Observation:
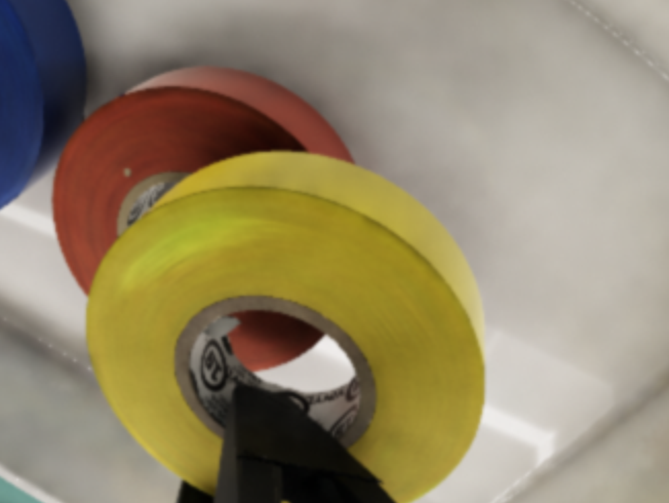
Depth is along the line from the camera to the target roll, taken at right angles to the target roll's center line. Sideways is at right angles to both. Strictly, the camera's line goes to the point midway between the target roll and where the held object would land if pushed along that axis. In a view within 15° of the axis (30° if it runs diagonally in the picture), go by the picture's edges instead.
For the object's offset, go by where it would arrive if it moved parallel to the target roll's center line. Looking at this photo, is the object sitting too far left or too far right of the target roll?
It's sitting too far right.
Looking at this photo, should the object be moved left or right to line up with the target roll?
It should be moved left.
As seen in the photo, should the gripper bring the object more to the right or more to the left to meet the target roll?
It should bring it more to the left.
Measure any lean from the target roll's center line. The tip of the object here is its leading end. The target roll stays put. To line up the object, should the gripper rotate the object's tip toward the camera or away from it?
Rotate the tip 3.9° toward the camera.
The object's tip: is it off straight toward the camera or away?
Away, by 3.9°.
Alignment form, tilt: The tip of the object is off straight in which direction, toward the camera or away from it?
The tip is off straight by 3.9° away from the camera.
